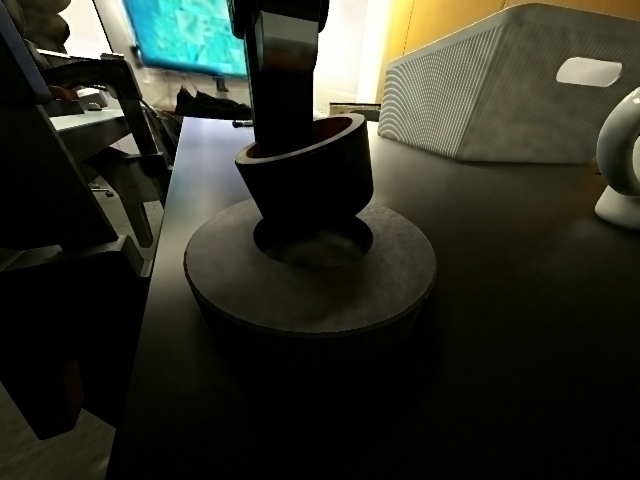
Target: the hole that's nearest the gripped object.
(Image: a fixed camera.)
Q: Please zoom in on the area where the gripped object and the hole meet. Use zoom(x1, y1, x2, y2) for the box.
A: zoom(200, 90, 410, 300)
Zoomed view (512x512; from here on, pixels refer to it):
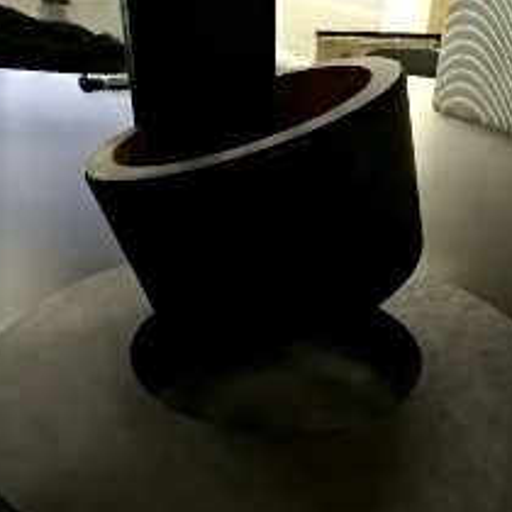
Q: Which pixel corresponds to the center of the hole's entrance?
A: [278, 339]
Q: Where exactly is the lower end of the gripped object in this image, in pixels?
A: [284, 265]
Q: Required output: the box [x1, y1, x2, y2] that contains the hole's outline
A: [130, 282, 421, 433]
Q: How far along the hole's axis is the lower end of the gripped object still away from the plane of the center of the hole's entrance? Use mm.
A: 9 mm
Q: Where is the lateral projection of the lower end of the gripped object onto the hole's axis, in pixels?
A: [279, 288]
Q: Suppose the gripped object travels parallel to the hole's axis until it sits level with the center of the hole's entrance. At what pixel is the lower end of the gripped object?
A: [282, 313]
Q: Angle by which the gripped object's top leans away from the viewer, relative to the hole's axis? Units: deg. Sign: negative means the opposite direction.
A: -7
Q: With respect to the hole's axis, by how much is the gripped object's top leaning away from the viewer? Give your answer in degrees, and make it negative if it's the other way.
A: -7
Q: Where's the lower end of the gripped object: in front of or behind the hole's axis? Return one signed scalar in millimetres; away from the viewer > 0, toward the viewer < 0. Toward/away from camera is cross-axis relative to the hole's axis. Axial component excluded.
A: +10
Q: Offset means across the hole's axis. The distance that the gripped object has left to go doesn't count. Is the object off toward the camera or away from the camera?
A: away from the camera
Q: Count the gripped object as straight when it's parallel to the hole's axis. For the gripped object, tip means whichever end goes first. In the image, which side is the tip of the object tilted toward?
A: Right
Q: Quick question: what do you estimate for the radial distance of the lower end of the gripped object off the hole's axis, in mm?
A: 10 mm
